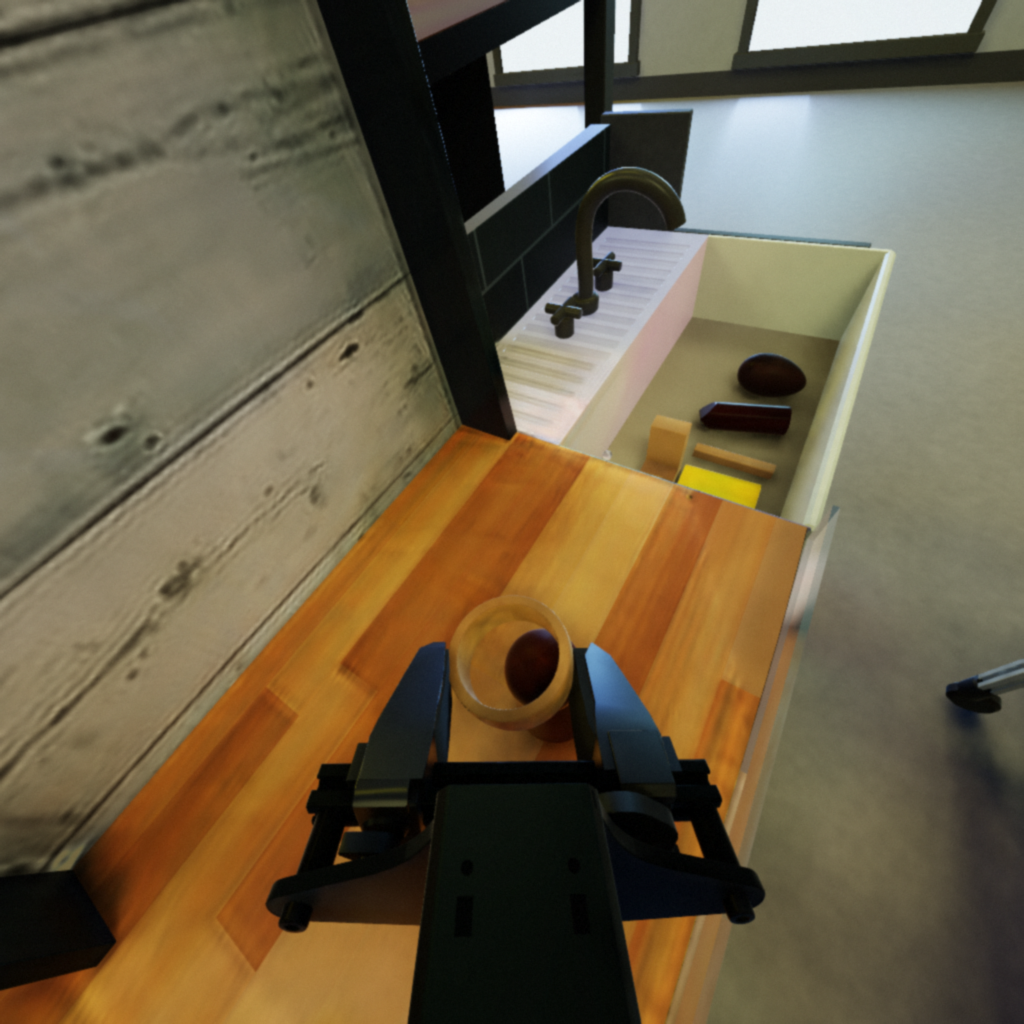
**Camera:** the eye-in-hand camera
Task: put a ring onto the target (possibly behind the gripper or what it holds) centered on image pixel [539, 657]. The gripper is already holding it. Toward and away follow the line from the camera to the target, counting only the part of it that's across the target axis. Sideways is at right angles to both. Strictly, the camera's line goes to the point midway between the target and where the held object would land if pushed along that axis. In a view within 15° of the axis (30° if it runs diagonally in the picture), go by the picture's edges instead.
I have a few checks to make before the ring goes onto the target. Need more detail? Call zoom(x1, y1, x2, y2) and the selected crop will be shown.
zoom(400, 580, 600, 780)
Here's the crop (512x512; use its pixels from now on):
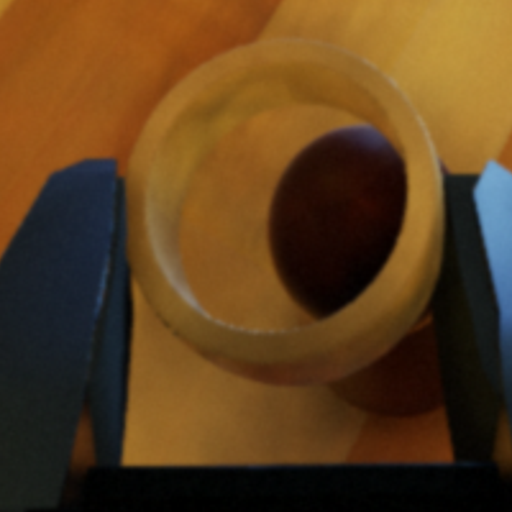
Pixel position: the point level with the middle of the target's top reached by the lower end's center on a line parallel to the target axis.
(301, 229)
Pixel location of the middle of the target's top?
(356, 197)
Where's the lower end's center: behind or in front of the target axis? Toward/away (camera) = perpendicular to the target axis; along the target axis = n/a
In front
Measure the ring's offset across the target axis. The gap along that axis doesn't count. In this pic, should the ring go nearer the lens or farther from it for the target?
Farther
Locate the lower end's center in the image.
(297, 222)
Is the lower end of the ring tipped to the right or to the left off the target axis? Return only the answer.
Right
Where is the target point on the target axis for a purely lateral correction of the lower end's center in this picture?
(353, 189)
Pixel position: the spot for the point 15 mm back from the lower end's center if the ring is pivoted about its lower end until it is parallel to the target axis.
(280, 189)
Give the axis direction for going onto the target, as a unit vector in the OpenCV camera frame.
[0.15, 0.57, 0.81]
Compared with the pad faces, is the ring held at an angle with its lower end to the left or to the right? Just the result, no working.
Right
